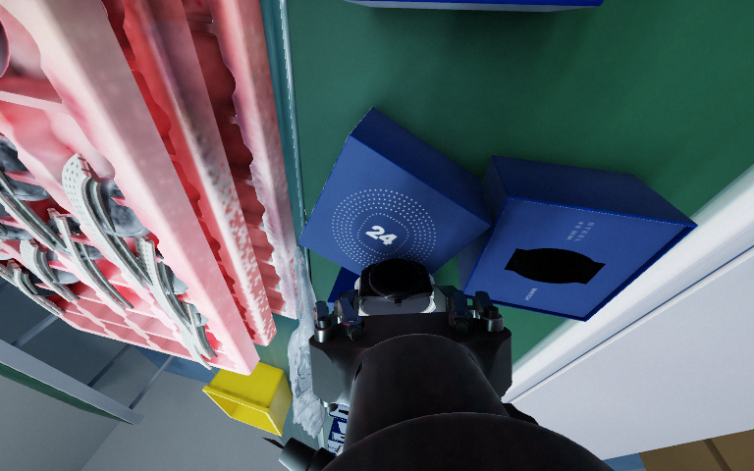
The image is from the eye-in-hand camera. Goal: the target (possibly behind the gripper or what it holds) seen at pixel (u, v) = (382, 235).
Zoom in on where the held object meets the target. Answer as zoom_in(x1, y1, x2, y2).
zoom_in(150, 0, 580, 430)
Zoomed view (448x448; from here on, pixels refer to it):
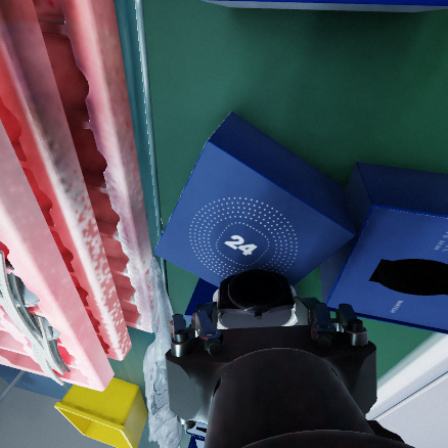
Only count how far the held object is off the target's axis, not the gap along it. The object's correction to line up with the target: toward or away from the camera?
Toward
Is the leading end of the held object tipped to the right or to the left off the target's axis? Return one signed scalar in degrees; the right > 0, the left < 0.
-13
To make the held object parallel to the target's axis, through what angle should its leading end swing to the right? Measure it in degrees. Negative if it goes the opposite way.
13
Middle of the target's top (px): (241, 245)
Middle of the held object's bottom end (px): (252, 271)
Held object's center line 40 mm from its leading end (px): (257, 308)
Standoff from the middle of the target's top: 7.1 mm
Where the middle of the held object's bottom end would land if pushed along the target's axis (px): (254, 265)
